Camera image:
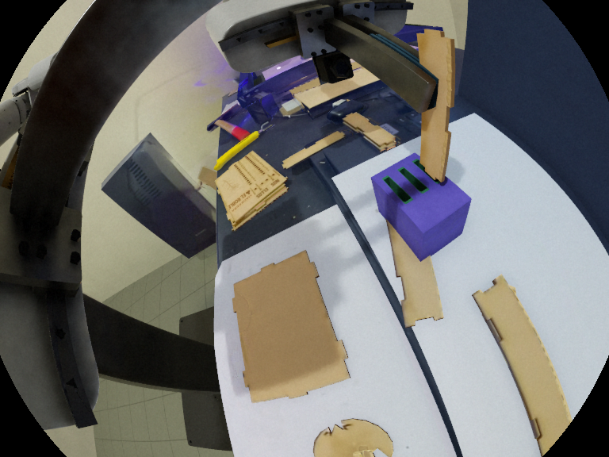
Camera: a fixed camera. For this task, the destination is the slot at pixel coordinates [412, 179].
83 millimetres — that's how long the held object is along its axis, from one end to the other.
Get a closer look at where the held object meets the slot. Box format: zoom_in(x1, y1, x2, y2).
zoom_in(360, 40, 530, 210)
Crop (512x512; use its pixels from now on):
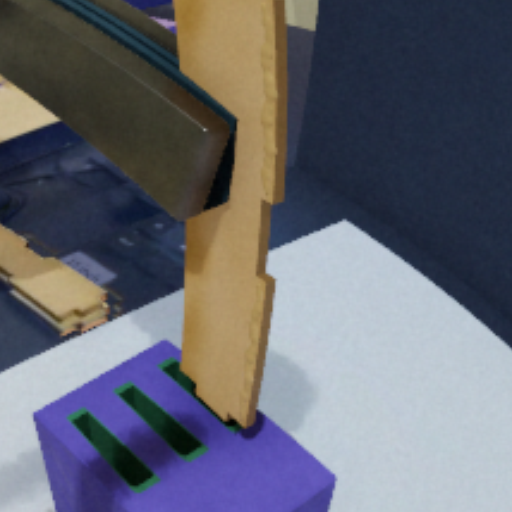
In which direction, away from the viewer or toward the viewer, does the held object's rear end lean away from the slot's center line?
Away
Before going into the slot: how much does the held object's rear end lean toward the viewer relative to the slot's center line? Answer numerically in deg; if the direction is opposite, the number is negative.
-4
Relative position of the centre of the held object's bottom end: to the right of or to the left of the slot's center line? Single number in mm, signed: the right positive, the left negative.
12
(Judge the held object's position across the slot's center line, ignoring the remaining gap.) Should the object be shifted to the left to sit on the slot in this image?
Yes
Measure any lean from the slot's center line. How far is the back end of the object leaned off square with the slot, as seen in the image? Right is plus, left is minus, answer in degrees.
6°
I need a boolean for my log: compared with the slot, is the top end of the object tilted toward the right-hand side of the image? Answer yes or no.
yes
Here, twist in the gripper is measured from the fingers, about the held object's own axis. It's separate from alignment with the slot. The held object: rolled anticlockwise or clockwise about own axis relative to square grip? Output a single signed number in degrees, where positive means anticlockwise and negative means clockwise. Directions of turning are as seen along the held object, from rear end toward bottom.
-4
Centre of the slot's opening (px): [157, 419]
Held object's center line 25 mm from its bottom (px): [225, 300]
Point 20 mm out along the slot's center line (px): [150, 344]
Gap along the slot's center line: 3 mm
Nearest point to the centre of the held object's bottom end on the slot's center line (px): [156, 408]
